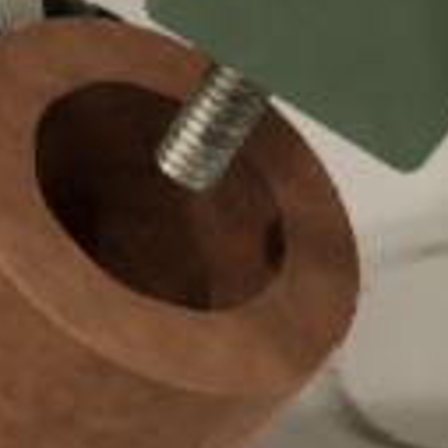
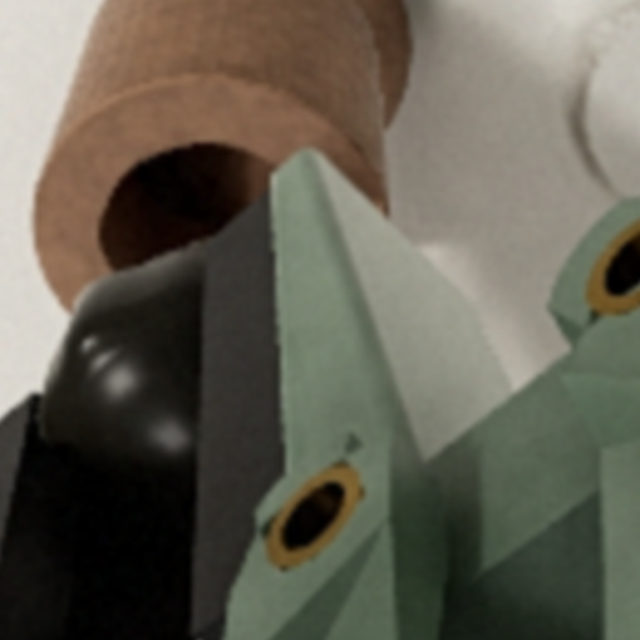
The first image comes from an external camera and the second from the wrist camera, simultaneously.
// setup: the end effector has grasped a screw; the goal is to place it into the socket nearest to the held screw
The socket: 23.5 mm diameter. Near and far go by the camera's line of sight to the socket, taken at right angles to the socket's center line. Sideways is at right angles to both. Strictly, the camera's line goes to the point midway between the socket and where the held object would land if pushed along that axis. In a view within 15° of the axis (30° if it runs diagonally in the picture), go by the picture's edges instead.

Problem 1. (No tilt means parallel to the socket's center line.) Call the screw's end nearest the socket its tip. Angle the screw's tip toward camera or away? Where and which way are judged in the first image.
away
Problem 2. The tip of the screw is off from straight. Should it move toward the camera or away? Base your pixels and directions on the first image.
away
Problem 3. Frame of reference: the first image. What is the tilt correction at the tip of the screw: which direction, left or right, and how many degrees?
Left, 4.7°
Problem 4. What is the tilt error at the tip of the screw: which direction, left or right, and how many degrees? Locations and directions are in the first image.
Right, 4.7°
